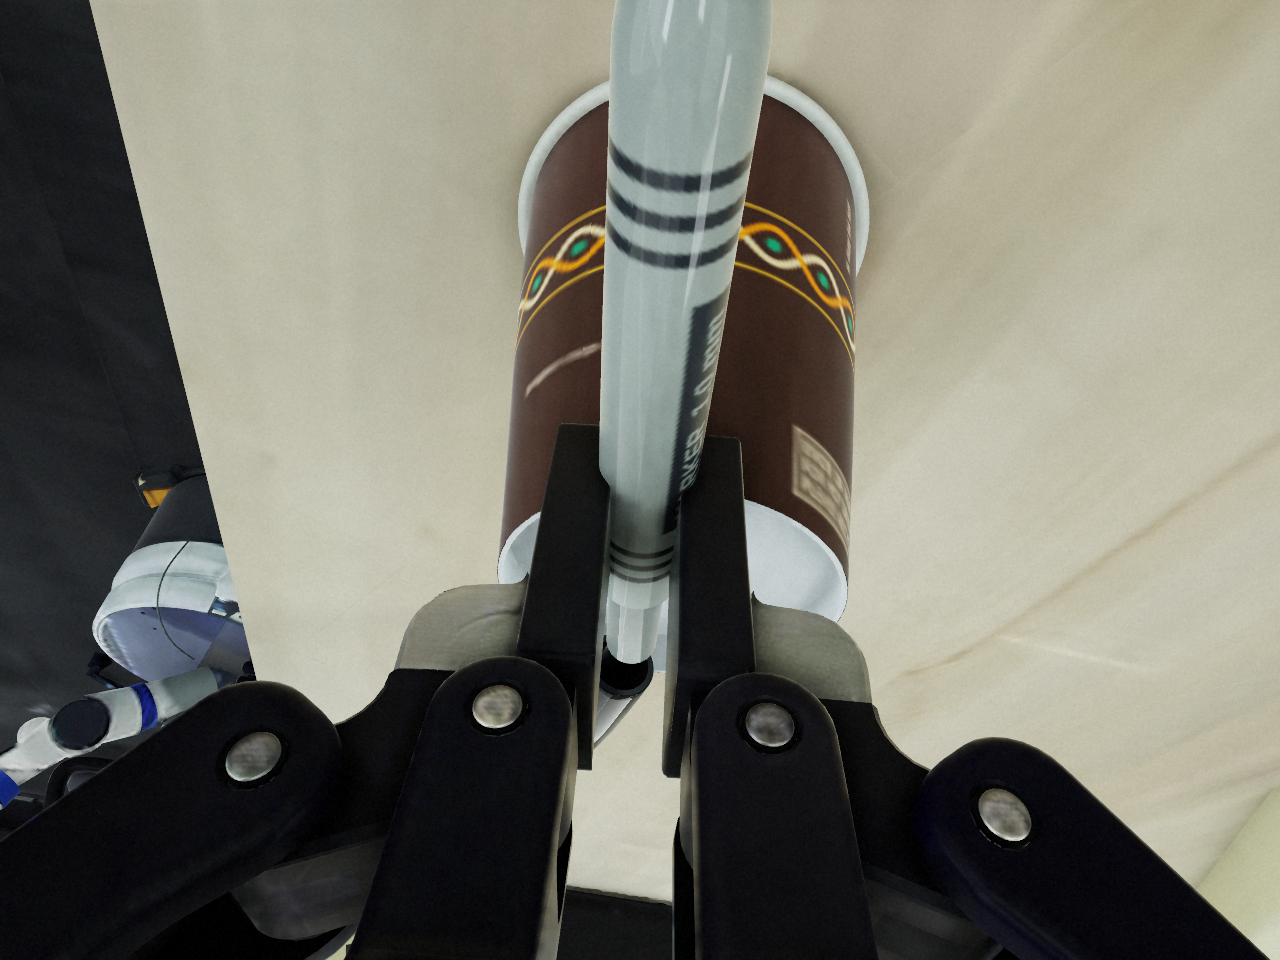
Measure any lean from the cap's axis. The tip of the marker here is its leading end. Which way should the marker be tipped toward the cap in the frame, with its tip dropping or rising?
dropping
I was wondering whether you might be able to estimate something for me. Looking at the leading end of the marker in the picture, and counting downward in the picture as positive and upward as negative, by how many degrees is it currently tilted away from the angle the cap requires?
-4.3°
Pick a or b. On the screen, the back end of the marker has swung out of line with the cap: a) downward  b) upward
a
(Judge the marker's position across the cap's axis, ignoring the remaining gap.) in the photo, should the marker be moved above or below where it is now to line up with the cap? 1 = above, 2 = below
2
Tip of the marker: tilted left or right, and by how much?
Right by 15.0°
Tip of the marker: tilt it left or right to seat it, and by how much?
Left by 15.0°
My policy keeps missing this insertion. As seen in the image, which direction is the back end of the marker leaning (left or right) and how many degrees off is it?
Left, 15.0 degrees
